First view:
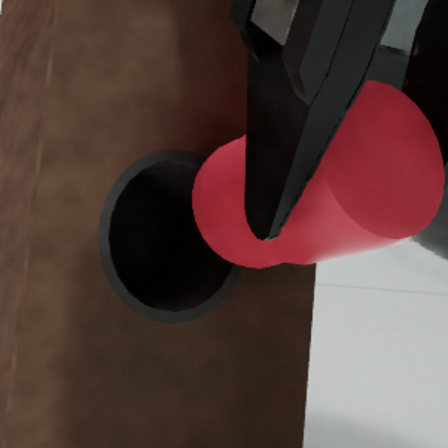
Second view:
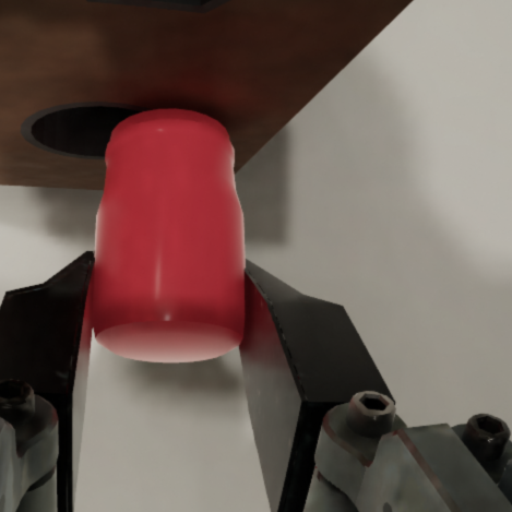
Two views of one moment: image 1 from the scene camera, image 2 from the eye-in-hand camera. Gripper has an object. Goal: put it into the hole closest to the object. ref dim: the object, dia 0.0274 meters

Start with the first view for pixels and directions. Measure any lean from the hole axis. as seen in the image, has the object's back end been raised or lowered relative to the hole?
it's been raised.
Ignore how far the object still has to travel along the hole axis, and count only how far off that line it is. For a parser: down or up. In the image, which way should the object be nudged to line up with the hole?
down
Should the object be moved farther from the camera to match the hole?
No
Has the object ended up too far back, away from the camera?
Yes
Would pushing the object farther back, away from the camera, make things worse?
Yes
